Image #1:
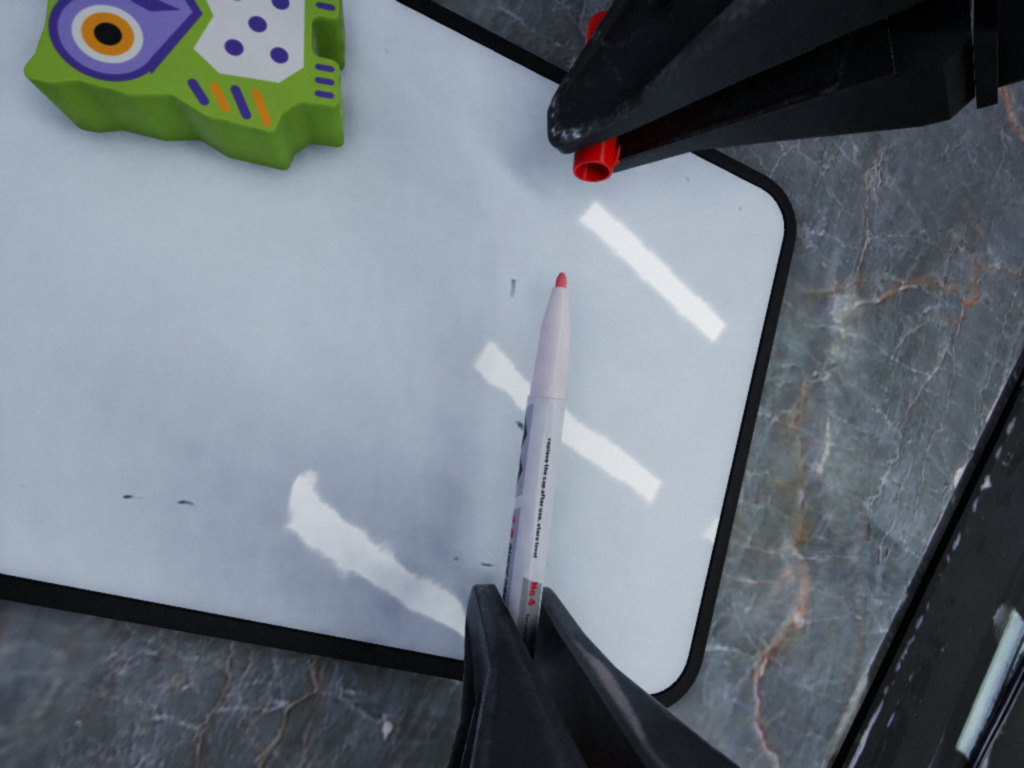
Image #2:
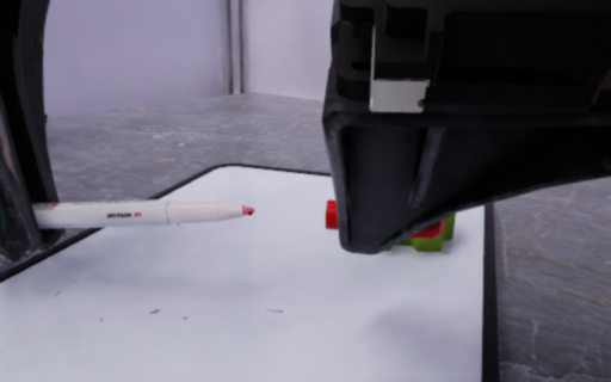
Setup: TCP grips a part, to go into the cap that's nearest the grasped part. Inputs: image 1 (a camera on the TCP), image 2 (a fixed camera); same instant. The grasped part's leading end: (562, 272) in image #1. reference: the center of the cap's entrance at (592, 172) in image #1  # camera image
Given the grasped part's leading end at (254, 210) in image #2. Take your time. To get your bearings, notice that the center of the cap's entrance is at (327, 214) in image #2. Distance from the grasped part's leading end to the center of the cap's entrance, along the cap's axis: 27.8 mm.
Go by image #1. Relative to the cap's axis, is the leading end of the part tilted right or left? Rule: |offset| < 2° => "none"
none

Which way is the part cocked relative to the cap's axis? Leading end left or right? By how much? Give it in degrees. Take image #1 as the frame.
right, 1°

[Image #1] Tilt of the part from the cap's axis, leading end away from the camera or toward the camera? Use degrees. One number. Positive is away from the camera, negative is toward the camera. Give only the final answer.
-4

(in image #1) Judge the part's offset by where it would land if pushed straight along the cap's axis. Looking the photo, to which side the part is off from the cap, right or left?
Left

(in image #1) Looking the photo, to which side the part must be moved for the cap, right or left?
Right
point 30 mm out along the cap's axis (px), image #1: (580, 282)
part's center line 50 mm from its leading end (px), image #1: (538, 463)
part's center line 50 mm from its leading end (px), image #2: (129, 214)
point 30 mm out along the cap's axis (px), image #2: (245, 210)
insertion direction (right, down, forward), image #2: [0.99, 0.04, -0.14]
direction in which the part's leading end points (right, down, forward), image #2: [0.99, -0.03, -0.15]
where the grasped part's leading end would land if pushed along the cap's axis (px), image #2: (328, 214)
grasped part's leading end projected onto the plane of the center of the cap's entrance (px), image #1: (573, 171)
